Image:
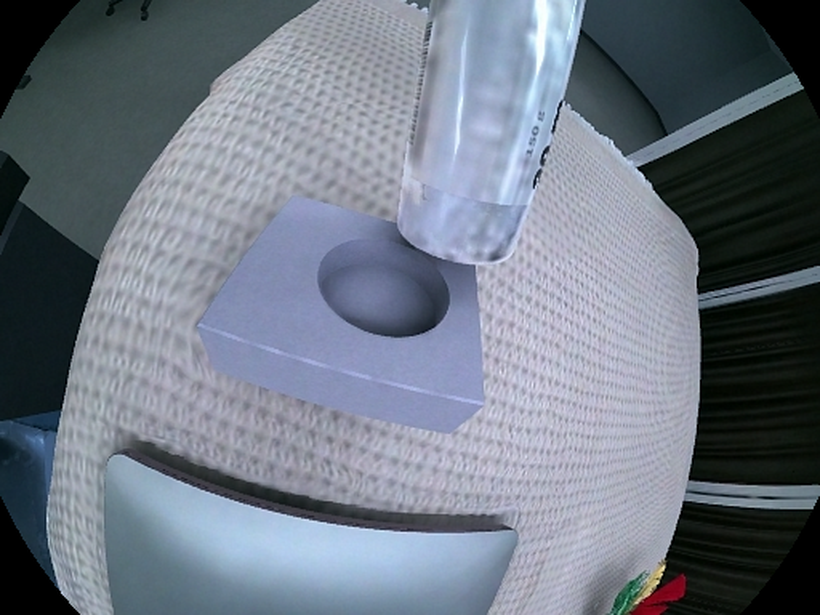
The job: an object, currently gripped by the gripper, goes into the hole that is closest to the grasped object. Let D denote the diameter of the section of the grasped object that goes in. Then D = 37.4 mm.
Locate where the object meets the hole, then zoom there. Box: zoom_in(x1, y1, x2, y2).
zoom_in(240, 0, 660, 420)
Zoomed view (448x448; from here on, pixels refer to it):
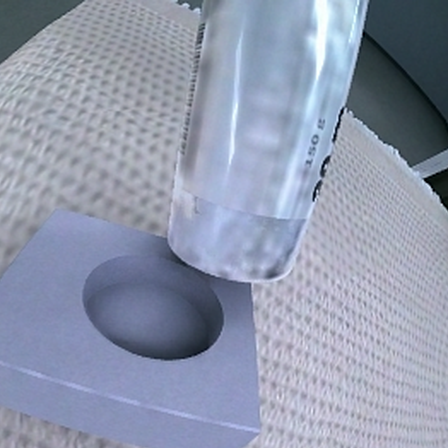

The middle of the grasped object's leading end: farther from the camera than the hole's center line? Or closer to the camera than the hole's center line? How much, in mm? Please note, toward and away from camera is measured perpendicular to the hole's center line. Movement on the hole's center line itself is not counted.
farther, 20.3 mm

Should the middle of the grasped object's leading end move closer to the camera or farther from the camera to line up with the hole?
closer

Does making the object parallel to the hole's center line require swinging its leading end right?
no

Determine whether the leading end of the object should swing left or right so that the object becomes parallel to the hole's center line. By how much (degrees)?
left, 10°

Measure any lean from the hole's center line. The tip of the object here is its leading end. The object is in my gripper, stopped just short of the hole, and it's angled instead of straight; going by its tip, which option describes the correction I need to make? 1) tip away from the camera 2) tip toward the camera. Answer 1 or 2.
1

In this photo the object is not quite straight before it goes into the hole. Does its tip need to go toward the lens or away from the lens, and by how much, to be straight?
Away from the lens, 6°
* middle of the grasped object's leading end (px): (230, 251)
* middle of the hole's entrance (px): (155, 299)
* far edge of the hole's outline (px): (175, 262)
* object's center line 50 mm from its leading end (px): (270, 78)
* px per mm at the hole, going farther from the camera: 2.6
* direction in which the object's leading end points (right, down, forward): [-0.15, 0.77, 0.62]
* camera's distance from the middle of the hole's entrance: 8.7 cm
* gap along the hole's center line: 10.5 mm
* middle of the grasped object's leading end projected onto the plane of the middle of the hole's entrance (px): (217, 278)
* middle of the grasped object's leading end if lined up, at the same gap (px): (166, 269)
